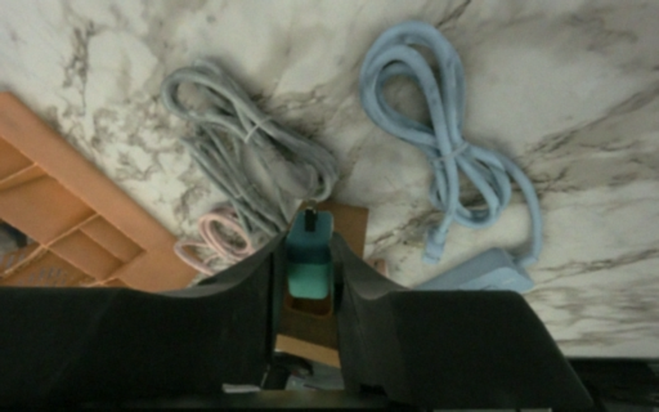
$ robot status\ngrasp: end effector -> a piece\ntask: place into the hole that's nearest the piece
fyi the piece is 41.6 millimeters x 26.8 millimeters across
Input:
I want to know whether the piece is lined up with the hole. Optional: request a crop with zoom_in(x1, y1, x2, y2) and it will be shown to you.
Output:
zoom_in(200, 190, 390, 380)
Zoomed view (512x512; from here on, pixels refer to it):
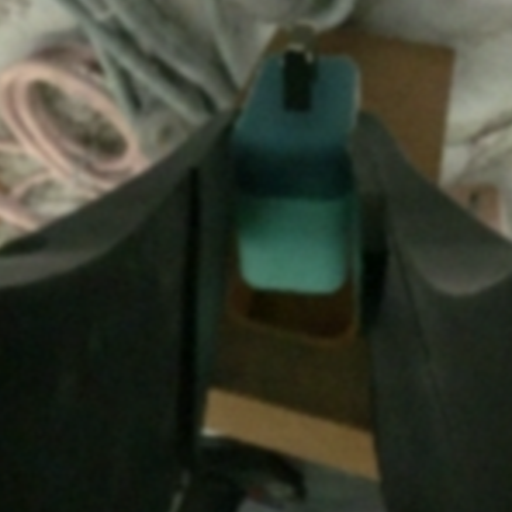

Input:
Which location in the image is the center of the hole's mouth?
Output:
[310, 246]

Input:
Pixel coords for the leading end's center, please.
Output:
[302, 232]

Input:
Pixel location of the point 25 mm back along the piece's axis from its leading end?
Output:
[301, 161]

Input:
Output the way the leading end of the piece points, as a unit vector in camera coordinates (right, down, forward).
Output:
[-0.03, 0.88, 0.48]

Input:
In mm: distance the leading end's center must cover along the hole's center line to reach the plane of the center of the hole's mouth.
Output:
4 mm

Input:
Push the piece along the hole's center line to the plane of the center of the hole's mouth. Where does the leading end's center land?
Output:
[302, 241]

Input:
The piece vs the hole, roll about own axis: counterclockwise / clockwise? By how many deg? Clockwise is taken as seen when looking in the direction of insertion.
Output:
8.7° counterclockwise

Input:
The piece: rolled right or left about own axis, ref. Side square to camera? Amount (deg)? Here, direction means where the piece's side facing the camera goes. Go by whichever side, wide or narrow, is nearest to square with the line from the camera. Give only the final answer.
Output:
8.4° left

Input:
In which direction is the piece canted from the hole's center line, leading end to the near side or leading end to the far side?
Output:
Near side

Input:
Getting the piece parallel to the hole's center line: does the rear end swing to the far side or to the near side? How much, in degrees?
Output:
8.9° to the near side

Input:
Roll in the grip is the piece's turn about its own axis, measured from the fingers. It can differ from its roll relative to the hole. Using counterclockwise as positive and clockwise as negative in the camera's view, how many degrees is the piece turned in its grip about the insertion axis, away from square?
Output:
-5.0°

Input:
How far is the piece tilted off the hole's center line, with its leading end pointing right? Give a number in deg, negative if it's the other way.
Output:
0.6
